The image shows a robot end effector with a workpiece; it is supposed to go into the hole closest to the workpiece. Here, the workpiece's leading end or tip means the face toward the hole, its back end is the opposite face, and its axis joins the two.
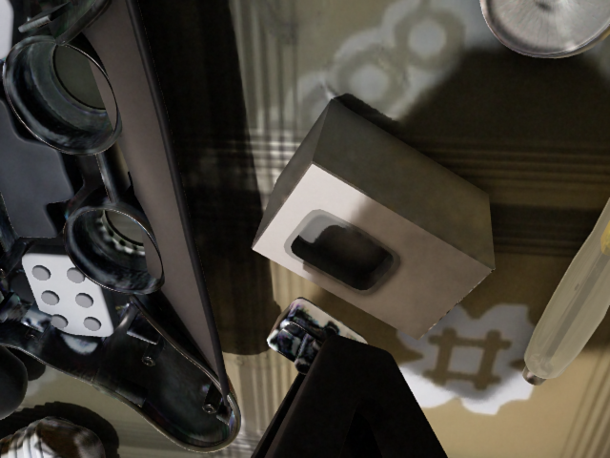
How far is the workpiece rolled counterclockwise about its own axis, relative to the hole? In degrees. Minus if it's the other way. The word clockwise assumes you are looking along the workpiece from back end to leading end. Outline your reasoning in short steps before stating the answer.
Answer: Across its leading end, its midline runs from (285, 306) to (359, 354)
Matched to the hole, that would run from (285, 306) to (359, 354)
So it's rolled about 0°
=> 0

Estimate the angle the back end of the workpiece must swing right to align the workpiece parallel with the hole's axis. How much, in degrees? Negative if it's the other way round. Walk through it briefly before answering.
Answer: Leading end at (323, 330)
10 mm back along its center line: (310, 364)
If it were straight, that would be at (315, 366)
The difference has a component of 5.6 px left
At about 4.98 px/mm, that's 5.6 / 4.98 = 1.1 mm
Its back end leans asin(1.1 / 10) = 6° that way, so its leading end points right
=> 6

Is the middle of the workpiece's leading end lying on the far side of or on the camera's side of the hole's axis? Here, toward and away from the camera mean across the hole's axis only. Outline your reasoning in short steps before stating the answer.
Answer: Leading end at (323, 330), hole at (342, 253)
Gap along the axis ≈ 18.5 mm
Pushed straight in, it lands at (334, 274)
Its miss has a component of 22.6 px away from the camera
Scale that way ≈ 3.31 px/mm
Offset = 22.6 / 3.31 = 6.8 mm
=> far side

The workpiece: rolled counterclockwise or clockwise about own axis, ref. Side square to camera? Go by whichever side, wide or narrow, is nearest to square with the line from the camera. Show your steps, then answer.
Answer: Across its leading end, its midline runs from (285, 306) to (359, 354)
Square to the camera, that would run from (281, 314) to (365, 347)
So it's rolled about 17° clockwise
=> clockwise

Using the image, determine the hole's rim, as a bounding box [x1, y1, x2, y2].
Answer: [286, 208, 401, 294]

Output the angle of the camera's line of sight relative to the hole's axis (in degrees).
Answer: 39°

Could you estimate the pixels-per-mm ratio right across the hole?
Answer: 4.4
